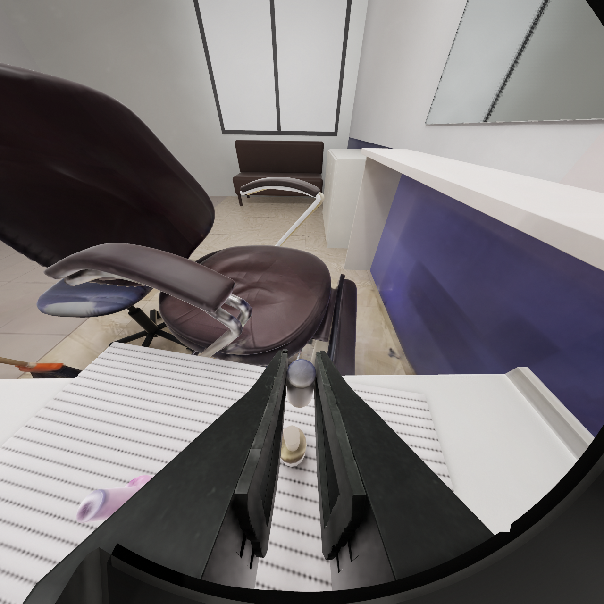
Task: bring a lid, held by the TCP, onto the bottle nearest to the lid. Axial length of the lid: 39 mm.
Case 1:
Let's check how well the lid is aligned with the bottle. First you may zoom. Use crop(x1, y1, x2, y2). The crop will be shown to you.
crop(210, 330, 360, 480)
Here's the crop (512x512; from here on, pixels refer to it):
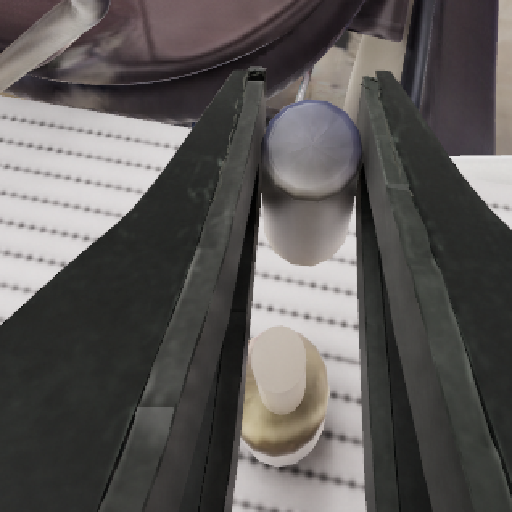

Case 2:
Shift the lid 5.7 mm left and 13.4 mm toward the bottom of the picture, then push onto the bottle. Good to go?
Not yet. Tilt the lid's top 5° toward the top of the picture, pivoting on its leading end. Then make that move, and guide it straight on.
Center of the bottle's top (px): (278, 357)
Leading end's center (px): (306, 219)
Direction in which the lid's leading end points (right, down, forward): [-0.03, 0.65, 0.76]

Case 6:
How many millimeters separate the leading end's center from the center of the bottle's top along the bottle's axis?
Hard to tell from nearly end-on: probably 34 to 51 mm. A side view would settle it.
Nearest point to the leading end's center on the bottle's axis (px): (271, 304)
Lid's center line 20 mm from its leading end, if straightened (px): (306, 174)
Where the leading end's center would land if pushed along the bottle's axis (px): (305, 287)
